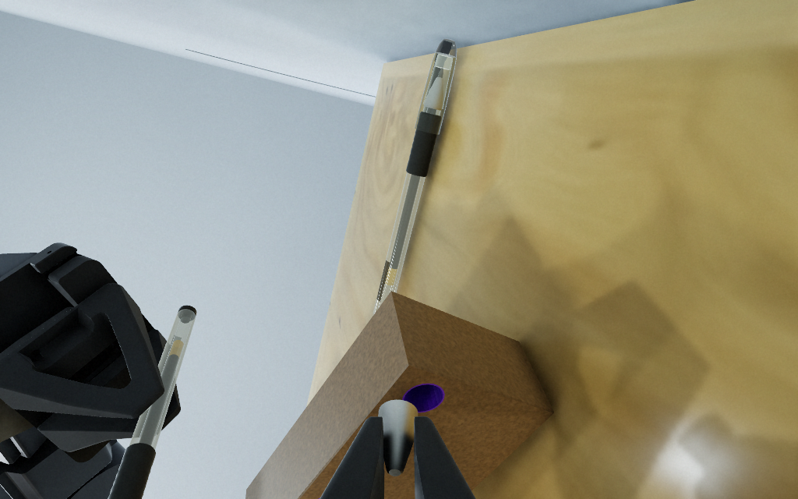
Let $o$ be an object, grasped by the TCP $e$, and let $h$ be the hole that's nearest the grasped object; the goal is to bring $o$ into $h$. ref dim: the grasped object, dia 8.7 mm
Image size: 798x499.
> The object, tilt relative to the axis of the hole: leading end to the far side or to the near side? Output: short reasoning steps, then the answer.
If it were straight, the object would be seen about 53° from end-on
It's seen about 51° from end-on
Its rear end leans 53 - 51 = 2° to the near side, so its leading end points to the far side
Final answer: Far side
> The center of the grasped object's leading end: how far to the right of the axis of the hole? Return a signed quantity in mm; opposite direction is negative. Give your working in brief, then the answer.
Leading end at [398, 412], hole at [423, 398]
Gap along the axis ≈ 4.8 mm
Pushed straight in, it lands at [394, 395]
Its miss has a component of 27.3 px left
Scale that way ≈ 4.32 px/mm
Offset = 27.3 / 4.32 = 6.3 mm
Final answer: -6.3
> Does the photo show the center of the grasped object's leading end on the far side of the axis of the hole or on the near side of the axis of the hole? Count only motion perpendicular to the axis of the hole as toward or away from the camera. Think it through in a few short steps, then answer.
Leading end at [398, 412], hole at [423, 398]
Gap along the axis ≈ 4.8 mm
Pushed straight in, it lands at [394, 395]
Its miss has a component of 8.8 px to the near side
Scale that way ≈ 2.81 px/mm
Offset = 8.8 / 2.81 = 3.1 mm
Final answer: Near side
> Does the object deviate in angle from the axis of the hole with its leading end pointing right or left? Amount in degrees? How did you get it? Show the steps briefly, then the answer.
Leading end at [398, 412]
10 mm back along its center line: [395, 452]
If it were straight, that would be at [405, 452]
The difference has a component of 9.7 px left
At about 4.87 px/mm, that's 9.7 / 4.87 = 2.0 mm
Its rear end leans asin(2.0 / 10) = 12° that way, so its leading end points right
Final answer: 12 degrees right
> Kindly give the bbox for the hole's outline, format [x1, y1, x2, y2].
[403, 384, 443, 411]
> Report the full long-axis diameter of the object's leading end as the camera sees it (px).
39
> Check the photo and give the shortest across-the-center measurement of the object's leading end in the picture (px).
26
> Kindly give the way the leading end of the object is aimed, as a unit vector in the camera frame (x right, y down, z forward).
[0.05, -0.55, 0.83]
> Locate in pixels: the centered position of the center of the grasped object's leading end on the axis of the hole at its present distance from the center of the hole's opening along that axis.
[427, 415]
